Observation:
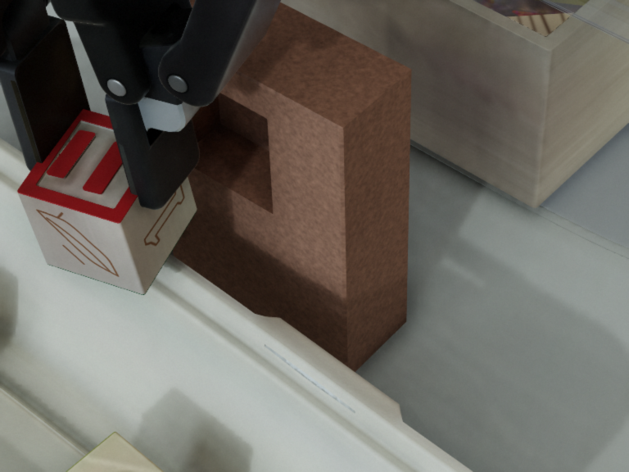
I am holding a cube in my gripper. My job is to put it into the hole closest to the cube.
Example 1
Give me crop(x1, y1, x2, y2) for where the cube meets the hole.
crop(0, 0, 390, 390)
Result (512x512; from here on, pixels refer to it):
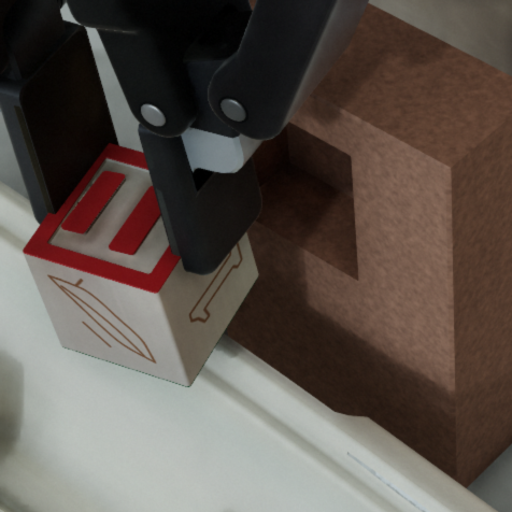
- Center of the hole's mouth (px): [289, 183]
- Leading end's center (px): [180, 208]
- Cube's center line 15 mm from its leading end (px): [144, 264]
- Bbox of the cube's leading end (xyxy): [99, 139, 260, 274]
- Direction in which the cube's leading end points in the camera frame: [0.42, -0.75, 0.52]
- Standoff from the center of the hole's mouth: 22.5 mm
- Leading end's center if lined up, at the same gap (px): [213, 245]
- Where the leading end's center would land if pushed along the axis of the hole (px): [257, 147]
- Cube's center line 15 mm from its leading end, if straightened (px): [127, 250]
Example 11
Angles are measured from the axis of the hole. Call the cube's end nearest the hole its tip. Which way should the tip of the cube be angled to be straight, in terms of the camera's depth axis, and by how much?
Toward the camera, 3°
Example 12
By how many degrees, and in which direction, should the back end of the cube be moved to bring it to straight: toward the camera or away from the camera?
3°, away from the camera
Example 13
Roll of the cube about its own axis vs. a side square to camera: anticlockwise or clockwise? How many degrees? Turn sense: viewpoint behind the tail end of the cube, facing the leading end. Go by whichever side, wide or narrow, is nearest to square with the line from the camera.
Anticlockwise, 32°
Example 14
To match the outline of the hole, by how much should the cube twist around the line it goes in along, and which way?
Clockwise, 2°.
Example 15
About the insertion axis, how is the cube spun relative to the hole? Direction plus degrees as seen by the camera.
CCW 2°
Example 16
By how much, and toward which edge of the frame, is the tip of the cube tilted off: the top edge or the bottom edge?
16° toward the top edge
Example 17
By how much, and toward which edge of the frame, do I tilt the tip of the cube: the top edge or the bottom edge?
16° toward the bottom edge
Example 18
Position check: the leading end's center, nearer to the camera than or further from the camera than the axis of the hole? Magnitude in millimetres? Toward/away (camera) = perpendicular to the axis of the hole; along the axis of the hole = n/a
Further, 0.9 mm
